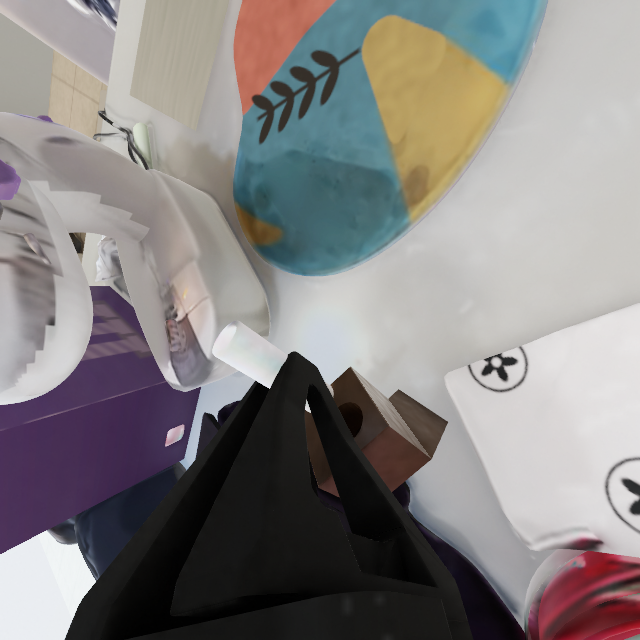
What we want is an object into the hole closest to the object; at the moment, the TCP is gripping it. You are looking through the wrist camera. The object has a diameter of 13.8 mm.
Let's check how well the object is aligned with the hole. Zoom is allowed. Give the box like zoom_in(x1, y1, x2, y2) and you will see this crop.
zoom_in(190, 260, 390, 460)
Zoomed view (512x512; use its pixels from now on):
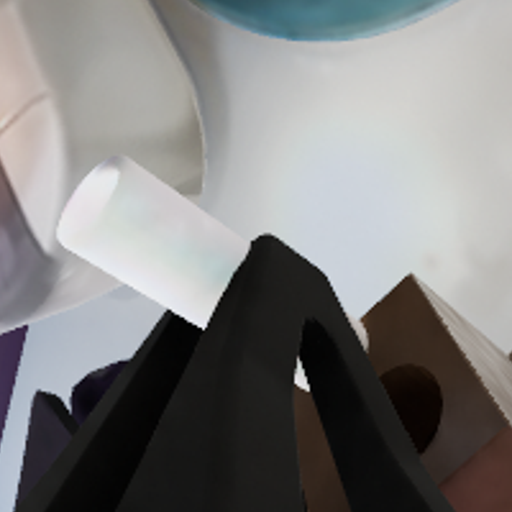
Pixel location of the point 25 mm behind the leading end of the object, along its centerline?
(228, 286)
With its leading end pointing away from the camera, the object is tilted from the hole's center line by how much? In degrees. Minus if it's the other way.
1
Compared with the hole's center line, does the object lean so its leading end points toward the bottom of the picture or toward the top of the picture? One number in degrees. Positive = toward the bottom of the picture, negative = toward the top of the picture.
-2
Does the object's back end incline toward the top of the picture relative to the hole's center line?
no
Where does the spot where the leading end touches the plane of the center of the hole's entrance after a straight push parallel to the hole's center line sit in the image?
(400, 401)
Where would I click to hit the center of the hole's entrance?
(396, 415)
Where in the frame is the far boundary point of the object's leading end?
(313, 341)
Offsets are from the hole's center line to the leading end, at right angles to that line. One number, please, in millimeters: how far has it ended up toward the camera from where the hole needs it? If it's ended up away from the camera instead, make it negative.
-1.0 mm
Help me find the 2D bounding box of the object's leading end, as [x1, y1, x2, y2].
[304, 317, 368, 397]
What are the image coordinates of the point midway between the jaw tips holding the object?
(256, 275)
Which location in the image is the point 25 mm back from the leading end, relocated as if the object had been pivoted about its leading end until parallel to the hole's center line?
(229, 281)
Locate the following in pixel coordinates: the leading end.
(335, 356)
